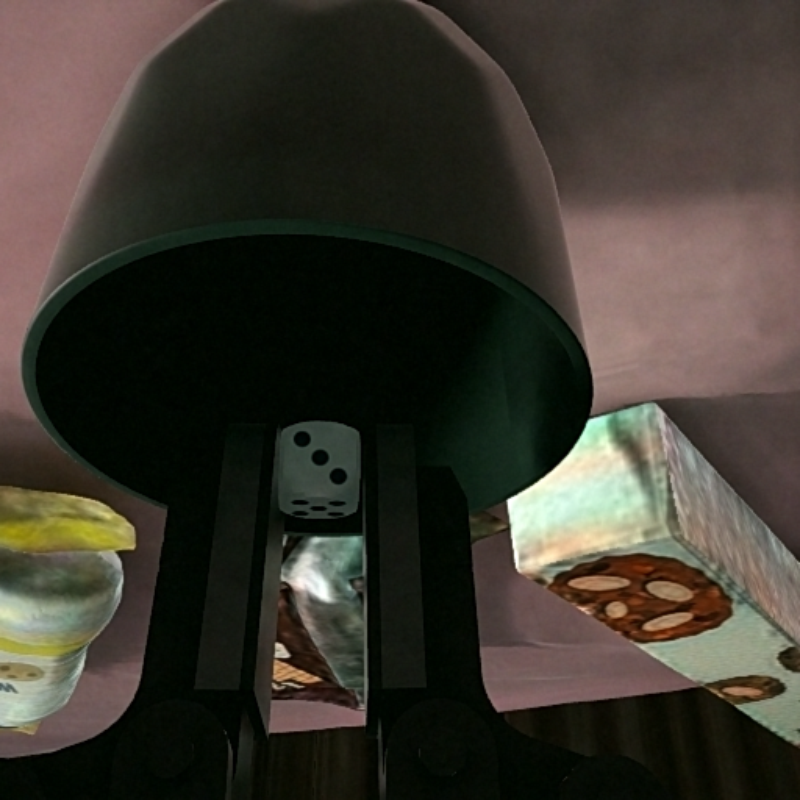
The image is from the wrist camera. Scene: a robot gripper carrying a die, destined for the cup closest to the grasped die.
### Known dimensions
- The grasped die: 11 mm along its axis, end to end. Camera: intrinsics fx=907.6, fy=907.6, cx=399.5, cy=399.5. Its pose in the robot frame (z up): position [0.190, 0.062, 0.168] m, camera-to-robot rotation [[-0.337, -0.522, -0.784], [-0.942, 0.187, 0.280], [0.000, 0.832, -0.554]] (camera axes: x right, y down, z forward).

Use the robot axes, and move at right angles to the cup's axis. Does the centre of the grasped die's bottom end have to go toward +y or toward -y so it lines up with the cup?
+y
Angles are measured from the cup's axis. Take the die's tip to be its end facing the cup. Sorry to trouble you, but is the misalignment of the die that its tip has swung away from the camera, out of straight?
No
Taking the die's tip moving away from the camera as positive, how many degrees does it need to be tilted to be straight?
10.0°
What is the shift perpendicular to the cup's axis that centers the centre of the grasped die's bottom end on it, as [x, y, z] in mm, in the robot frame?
[1.3, 0.7, 0.0]
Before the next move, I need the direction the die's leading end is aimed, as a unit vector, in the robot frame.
[0.17, -0.05, -0.98]
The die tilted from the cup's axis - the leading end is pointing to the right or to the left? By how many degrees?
1.5° left
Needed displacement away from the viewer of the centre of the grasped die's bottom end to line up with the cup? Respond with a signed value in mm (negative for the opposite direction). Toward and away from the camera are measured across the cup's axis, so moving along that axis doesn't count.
-1
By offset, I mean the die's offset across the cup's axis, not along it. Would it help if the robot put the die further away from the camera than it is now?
No
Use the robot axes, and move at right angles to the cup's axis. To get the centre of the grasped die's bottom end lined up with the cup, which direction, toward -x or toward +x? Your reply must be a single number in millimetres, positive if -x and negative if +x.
-1
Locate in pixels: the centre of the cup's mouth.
(313, 419)
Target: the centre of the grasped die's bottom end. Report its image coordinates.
(320, 434)
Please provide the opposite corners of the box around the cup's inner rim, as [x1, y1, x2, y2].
[35, 233, 577, 533]
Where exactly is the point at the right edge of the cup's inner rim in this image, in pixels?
(570, 434)
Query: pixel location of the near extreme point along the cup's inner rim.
(322, 235)
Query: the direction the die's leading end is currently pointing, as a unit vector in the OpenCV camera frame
[-0.01, -0.92, 0.40]
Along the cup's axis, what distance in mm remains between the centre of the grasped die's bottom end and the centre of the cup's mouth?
2 mm
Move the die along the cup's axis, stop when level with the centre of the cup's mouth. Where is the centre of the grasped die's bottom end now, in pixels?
(321, 423)
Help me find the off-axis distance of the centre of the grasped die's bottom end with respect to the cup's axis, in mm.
1
